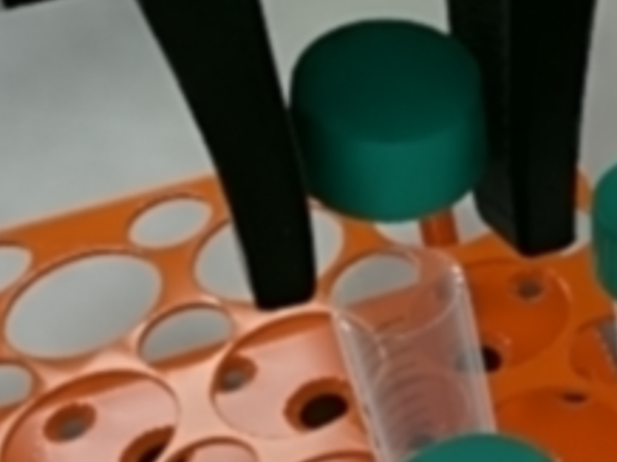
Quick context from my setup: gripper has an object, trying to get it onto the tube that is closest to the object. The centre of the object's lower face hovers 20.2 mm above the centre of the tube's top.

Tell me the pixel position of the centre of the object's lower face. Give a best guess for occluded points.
[388, 152]
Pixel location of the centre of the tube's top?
[397, 291]
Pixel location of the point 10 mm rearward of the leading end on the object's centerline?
[387, 85]
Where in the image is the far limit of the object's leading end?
[374, 87]
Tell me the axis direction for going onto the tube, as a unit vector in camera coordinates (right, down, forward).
[0.07, 0.76, 0.65]
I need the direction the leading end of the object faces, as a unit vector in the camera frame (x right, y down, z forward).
[-0.12, 0.66, 0.74]
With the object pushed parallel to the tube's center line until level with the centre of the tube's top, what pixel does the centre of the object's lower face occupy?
[420, 284]
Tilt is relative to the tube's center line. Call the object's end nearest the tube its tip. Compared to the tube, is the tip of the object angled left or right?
Left.
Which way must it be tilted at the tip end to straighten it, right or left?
right
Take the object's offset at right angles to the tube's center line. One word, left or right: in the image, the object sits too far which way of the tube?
right
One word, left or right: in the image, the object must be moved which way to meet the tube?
left
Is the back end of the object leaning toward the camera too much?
Yes
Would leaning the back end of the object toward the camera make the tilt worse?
Yes
